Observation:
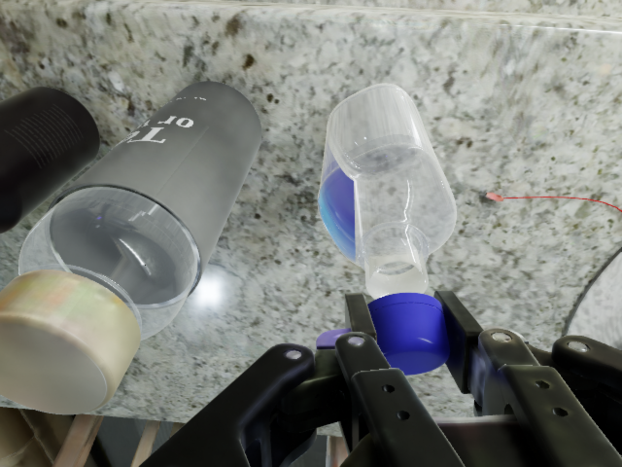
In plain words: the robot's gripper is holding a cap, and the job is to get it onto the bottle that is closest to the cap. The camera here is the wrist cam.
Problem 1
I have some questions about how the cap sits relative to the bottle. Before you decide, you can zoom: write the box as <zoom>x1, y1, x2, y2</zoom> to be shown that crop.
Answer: <zoom>330, 230, 510, 410</zoom>
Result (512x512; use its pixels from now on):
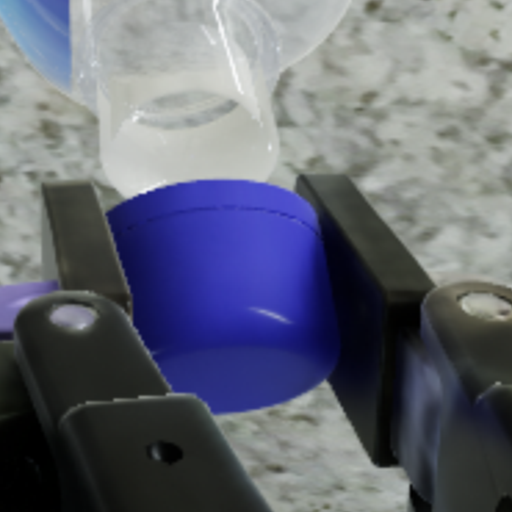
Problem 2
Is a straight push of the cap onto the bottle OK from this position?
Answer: Not yet. Tilt the cap's rear end 18° nearer to the camera, pivoting on its leading end. Then push it straight on.
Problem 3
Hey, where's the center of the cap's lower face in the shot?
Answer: (201, 234)
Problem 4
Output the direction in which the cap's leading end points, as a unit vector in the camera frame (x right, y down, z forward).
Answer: [-0.01, -0.79, 0.62]
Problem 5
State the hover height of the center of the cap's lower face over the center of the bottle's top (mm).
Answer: 16.4 mm
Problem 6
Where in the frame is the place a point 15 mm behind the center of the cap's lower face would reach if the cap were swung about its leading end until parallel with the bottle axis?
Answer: (213, 322)
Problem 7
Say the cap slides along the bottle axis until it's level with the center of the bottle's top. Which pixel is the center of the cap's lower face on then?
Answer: (189, 152)
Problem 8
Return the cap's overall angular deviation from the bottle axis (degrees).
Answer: 18°
